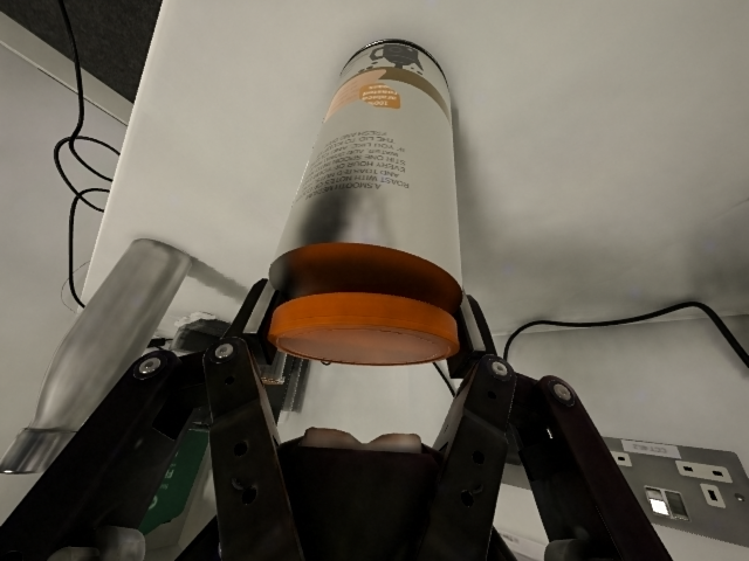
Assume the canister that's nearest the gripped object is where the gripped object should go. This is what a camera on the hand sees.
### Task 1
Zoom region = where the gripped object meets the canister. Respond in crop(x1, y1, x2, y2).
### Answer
crop(150, 200, 470, 520)
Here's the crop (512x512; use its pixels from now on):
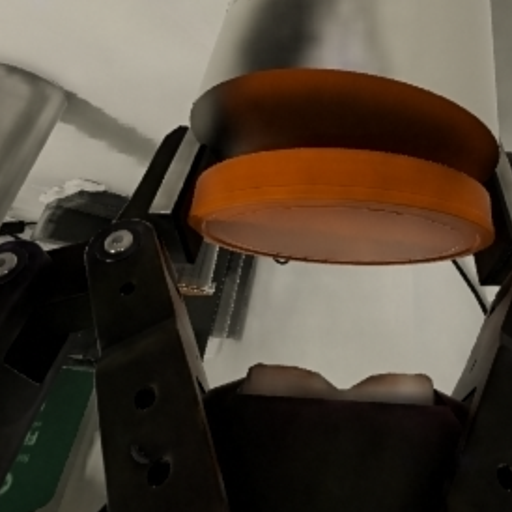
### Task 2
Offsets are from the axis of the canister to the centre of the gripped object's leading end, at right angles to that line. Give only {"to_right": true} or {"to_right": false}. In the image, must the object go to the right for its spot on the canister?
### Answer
{"to_right": false}
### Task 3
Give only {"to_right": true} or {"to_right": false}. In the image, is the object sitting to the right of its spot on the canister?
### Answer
{"to_right": true}
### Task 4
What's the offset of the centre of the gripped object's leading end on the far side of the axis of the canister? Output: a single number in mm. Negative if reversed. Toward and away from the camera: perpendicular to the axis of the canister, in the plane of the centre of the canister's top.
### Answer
16
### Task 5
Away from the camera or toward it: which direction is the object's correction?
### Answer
Toward the camera.
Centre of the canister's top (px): (343, 158)
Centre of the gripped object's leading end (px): (343, 206)
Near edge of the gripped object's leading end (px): (353, 148)
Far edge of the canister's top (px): (338, 202)
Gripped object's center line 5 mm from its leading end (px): (342, 224)
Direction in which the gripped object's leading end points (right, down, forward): [0.04, -0.89, 0.46]
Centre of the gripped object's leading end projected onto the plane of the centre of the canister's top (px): (346, 182)
